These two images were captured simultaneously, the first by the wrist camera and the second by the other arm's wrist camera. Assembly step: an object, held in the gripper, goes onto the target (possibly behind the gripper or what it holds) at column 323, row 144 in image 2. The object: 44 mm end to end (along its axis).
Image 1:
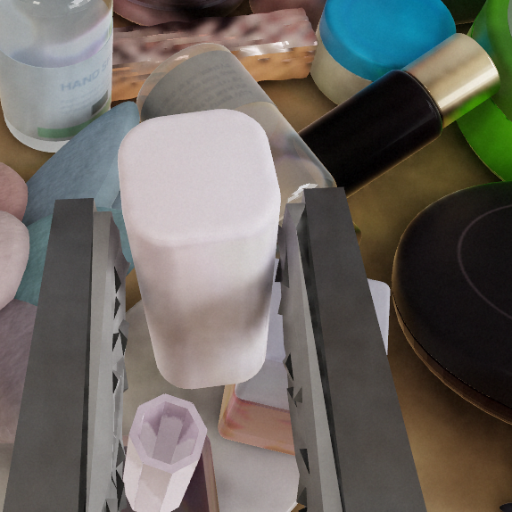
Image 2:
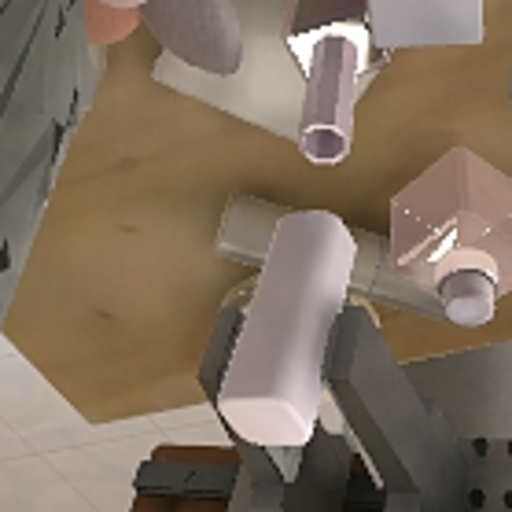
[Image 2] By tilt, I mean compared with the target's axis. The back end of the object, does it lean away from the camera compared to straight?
Yes

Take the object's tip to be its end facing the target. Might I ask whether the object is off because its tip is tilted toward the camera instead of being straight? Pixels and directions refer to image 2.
Yes

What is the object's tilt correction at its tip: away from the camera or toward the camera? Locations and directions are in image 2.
The tip needs 4° away from the camera.

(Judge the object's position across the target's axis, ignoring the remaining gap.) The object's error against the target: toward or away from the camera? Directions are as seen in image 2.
Toward

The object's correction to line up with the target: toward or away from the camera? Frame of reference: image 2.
Away

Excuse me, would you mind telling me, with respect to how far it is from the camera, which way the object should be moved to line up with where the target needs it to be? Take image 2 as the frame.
Farther from the camera

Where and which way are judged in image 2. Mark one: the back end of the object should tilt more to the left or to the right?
right

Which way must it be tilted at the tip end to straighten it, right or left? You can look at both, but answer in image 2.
left

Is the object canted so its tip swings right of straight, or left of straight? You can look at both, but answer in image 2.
Right

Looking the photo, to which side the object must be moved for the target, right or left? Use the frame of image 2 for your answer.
Left
